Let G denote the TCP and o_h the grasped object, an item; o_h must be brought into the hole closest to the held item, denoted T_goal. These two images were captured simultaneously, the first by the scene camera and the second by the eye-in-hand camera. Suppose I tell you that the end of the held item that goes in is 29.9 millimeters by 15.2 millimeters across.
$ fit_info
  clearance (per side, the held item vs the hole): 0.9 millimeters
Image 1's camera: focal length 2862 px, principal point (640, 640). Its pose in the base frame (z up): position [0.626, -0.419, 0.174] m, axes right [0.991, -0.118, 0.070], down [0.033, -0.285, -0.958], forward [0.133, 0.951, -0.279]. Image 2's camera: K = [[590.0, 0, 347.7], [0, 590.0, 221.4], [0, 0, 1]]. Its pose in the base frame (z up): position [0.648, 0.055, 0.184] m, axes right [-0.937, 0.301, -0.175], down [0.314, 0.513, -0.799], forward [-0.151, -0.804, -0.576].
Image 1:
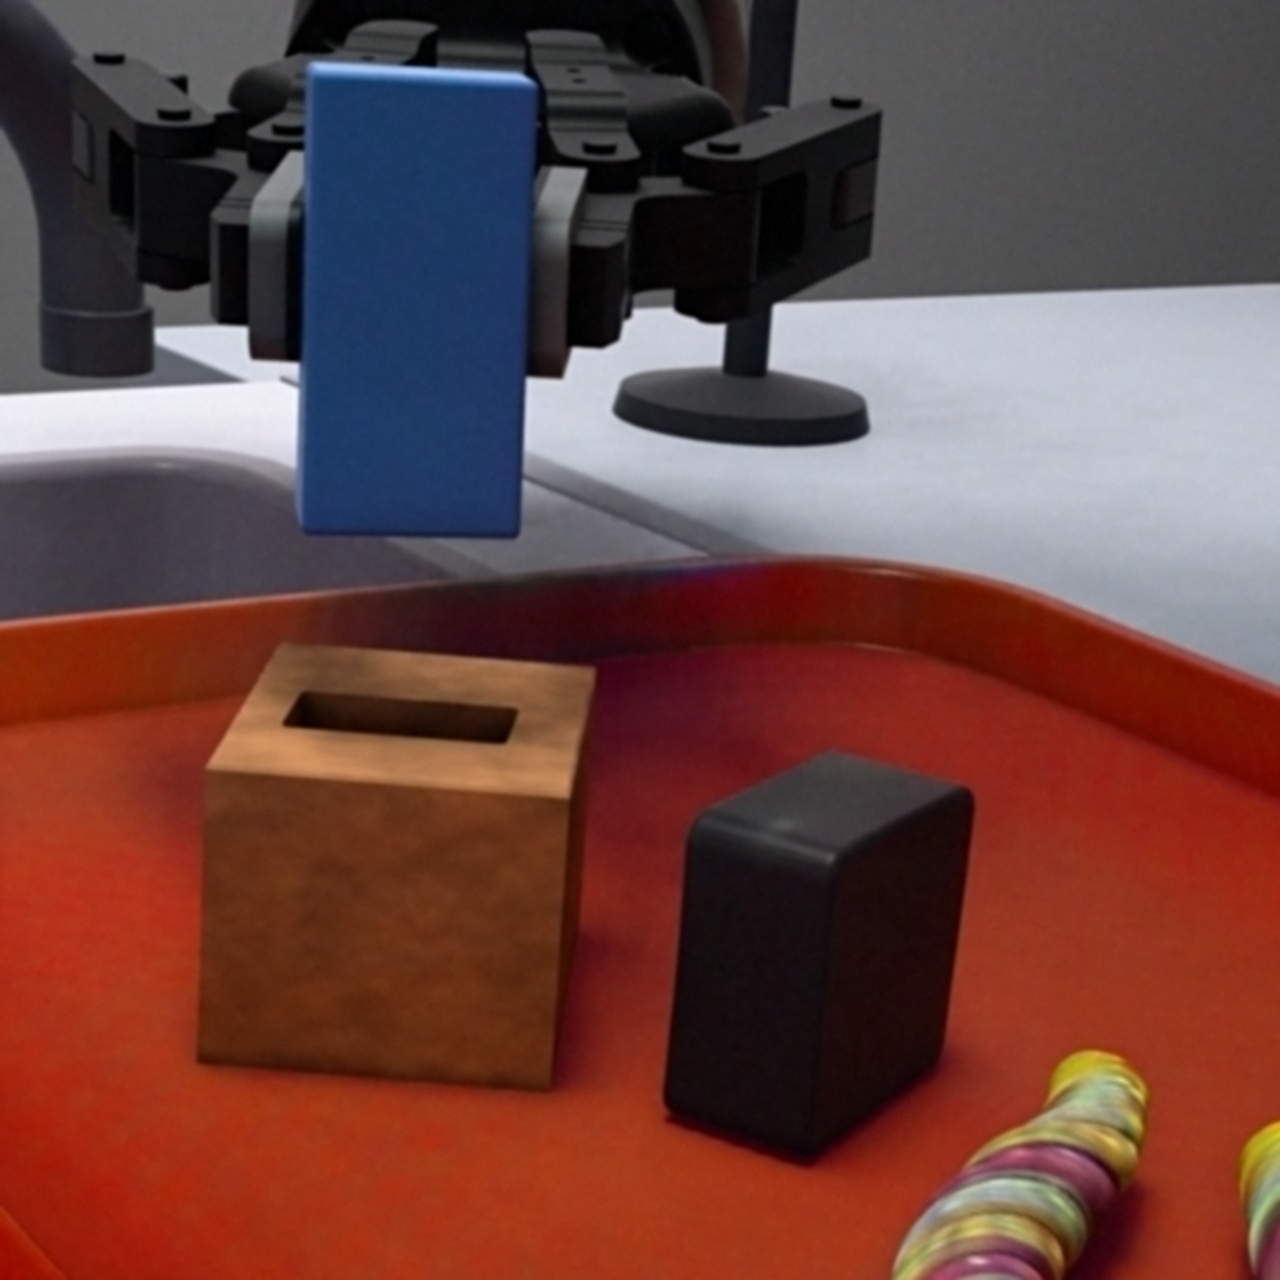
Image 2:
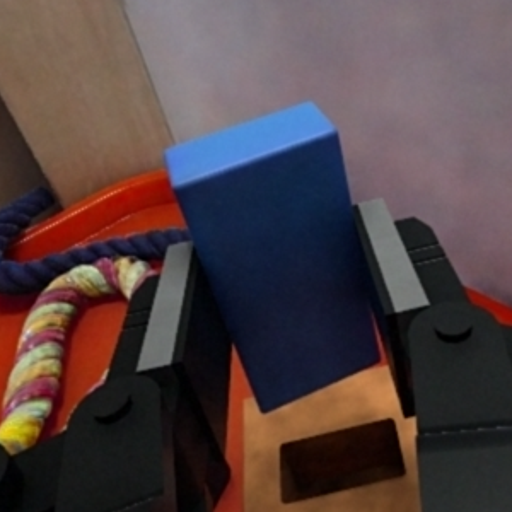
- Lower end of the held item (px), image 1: (407, 525)
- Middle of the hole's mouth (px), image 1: (402, 717)
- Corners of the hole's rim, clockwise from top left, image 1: (300, 690), (519, 708), (508, 745), (280, 726)
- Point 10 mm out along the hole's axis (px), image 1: (405, 649)
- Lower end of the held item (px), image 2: (314, 367)
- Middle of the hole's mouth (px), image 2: (340, 459)
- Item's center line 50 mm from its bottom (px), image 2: (258, 189)
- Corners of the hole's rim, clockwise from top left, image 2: (278, 444), (393, 417), (407, 475), (281, 505)
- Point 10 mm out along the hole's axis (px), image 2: (332, 435)
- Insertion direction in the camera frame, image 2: [0.18, 0.80, 0.58]
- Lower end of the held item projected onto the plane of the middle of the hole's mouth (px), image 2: (337, 440)
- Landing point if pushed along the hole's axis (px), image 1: (397, 729)
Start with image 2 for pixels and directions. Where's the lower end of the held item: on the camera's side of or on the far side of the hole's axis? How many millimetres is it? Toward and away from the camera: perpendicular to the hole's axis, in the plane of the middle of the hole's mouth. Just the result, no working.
Far side, 5.6 mm
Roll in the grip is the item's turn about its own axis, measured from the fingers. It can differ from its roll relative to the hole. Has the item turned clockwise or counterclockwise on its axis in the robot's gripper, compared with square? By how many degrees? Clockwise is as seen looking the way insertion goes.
Counterclockwise, 13.4 degrees
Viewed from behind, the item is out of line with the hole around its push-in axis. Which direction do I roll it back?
Clockwise
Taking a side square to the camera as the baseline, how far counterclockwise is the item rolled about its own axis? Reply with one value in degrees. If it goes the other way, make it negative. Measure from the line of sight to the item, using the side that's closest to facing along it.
6.2
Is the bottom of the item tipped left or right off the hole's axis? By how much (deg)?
Left, 0.1 degrees
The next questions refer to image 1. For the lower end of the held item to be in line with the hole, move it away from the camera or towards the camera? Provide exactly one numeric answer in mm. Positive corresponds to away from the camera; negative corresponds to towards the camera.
5.6
